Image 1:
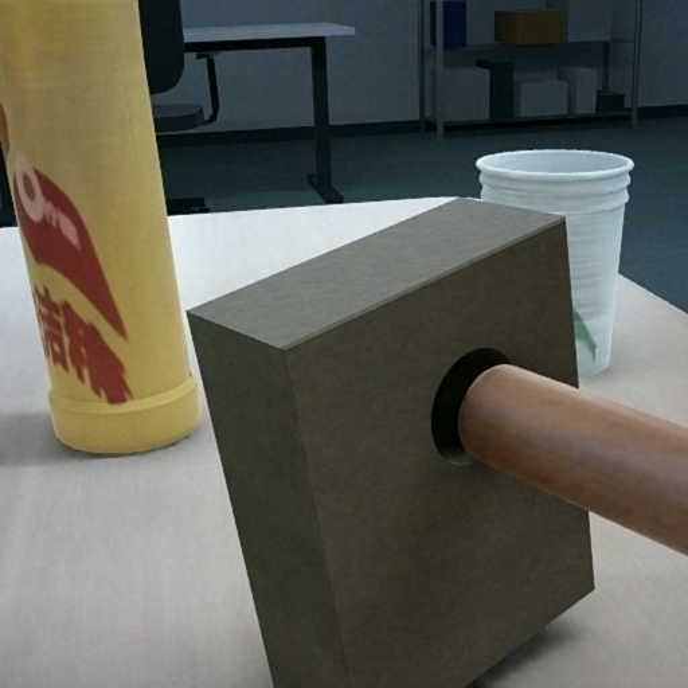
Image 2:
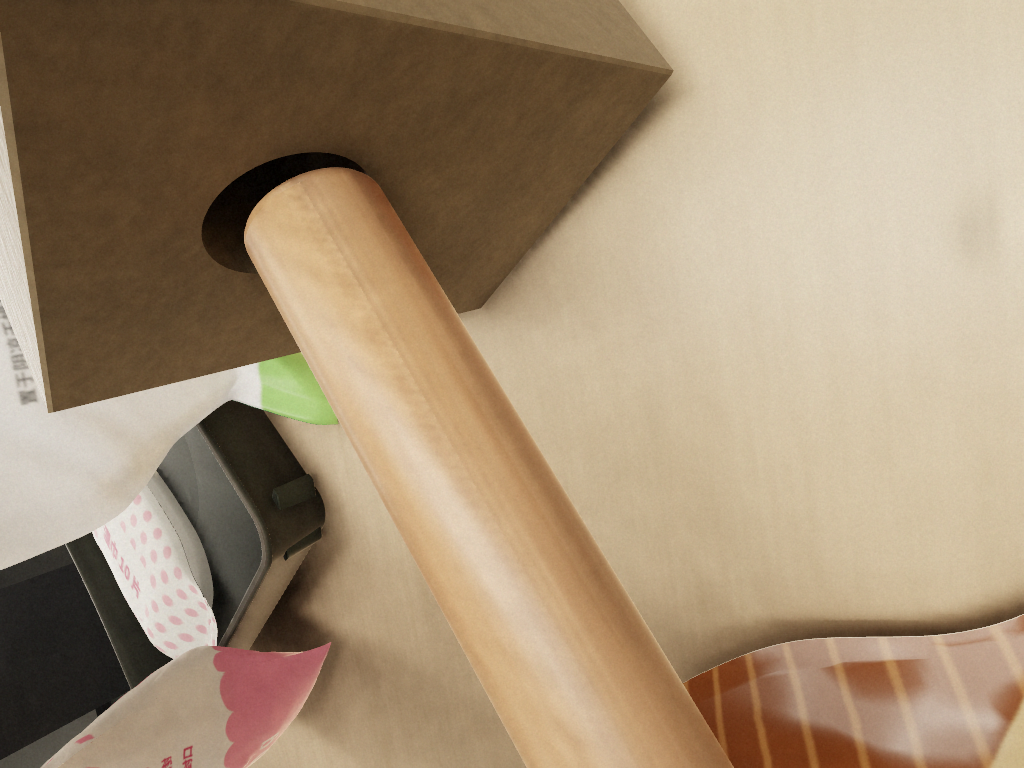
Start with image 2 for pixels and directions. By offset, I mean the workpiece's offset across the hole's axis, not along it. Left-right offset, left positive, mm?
-3.2 mm

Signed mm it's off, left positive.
-3.2 mm

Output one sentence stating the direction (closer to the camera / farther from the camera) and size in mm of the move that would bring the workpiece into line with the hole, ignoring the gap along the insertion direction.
Move it 1.6 mm farther from the camera.
